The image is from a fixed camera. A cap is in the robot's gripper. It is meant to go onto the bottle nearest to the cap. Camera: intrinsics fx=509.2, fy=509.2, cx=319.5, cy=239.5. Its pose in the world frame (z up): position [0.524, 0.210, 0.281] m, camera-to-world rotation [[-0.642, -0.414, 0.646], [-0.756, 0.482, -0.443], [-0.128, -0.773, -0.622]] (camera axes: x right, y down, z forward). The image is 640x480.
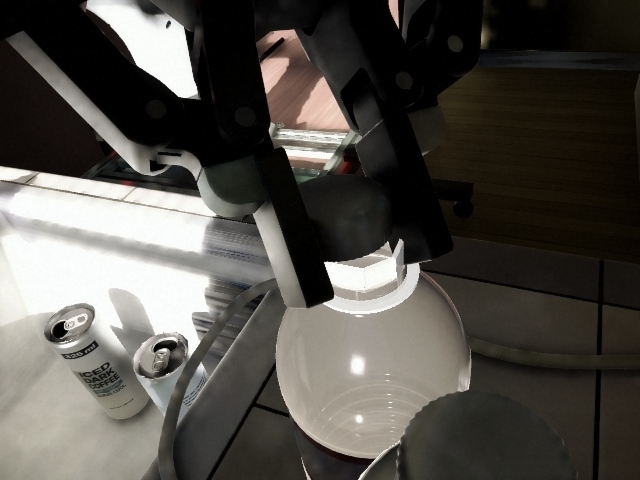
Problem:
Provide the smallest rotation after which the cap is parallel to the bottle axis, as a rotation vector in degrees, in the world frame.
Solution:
[-6, -4, 0]
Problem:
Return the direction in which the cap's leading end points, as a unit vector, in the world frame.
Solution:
[-0.08, 0.10, -0.99]
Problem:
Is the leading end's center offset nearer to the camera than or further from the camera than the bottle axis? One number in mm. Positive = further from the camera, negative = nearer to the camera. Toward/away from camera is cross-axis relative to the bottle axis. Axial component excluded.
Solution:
2.5
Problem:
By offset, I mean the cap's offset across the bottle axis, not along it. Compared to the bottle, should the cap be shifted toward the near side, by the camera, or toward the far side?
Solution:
Toward the near side, 2.5 mm.
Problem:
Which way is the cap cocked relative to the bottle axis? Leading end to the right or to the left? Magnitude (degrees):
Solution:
2 degrees left
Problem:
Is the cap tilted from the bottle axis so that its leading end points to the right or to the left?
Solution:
Left
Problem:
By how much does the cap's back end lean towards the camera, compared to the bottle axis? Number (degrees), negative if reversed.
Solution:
-7
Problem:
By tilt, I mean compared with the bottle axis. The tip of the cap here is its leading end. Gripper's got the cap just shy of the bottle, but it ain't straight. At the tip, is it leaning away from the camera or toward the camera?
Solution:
Toward
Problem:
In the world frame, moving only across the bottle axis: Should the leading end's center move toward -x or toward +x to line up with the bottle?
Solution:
-x
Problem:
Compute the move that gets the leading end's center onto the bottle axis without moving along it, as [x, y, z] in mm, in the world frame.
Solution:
[-5.5, -3.0, 0.0]
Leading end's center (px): (337, 232)
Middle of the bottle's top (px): (360, 241)
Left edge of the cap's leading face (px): (284, 237)
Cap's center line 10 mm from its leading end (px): (334, 200)
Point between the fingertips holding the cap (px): (369, 281)
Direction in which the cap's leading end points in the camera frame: [0.10, 0.85, 0.52]
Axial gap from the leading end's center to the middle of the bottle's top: 2.0 mm
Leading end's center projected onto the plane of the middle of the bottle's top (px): (338, 238)
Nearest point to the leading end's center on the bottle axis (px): (359, 235)
